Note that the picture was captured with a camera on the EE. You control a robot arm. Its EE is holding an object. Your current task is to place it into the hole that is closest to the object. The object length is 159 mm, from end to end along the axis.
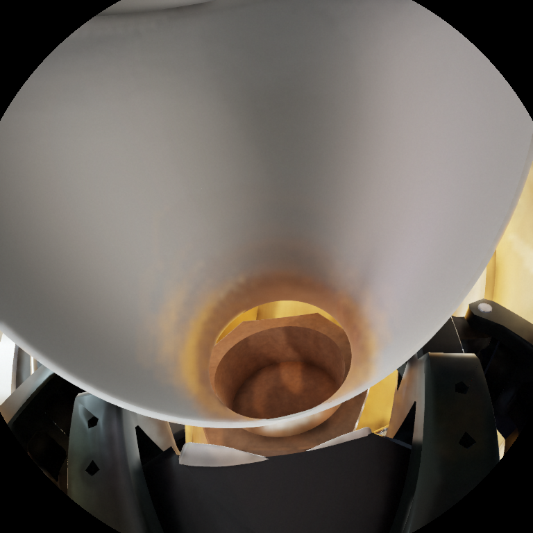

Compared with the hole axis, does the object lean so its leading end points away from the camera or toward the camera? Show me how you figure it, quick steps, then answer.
If it were straight, the object would be seen about 44° from end-on
It's seen about 22° from end-on
Its back end leans 44 - 22 = 22° toward the camera, so its leading end points away from the camera
Final answer: away
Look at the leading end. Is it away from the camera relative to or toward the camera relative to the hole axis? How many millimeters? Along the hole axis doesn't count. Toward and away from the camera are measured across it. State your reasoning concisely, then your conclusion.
Leading end at (279, 360), hole at (278, 366)
Gap along the axis ≈ 15.6 mm
Pushed straight in, it lands at (283, 379)
Its miss has a component of 14.0 px toward the camera
Scale that way ≈ 1.28 px/mm
Offset = 14.0 / 1.28 = 10.9 mm
Final answer: toward, 10.9 mm
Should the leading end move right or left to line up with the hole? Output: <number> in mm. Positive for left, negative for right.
1.1
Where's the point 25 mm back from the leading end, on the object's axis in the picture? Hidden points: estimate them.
(273, 339)
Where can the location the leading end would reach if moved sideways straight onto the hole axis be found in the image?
(274, 347)
